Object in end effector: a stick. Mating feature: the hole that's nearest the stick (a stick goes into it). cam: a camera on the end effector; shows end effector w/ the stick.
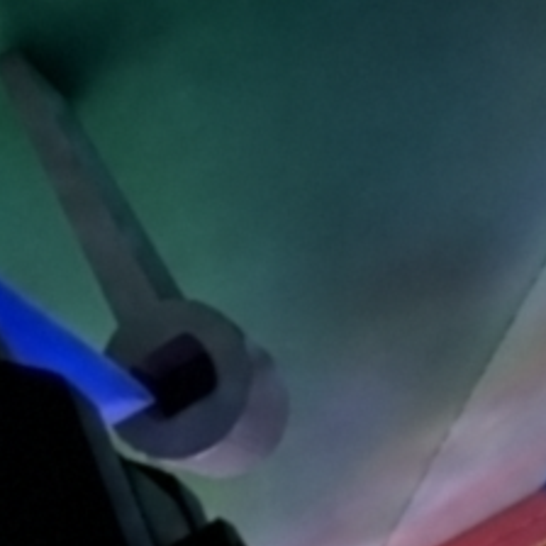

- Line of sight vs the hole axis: 19.1°
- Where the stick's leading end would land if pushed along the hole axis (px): (134, 415)
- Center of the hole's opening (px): (172, 377)
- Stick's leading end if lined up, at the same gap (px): (167, 374)
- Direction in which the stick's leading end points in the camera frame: [0.33, 0.42, 0.85]
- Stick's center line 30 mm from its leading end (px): (47, 360)
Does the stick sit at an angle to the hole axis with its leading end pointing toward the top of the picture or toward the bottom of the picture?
Down
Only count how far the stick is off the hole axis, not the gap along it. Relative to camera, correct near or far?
Near
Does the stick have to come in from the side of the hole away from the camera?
Yes
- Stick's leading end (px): (129, 413)
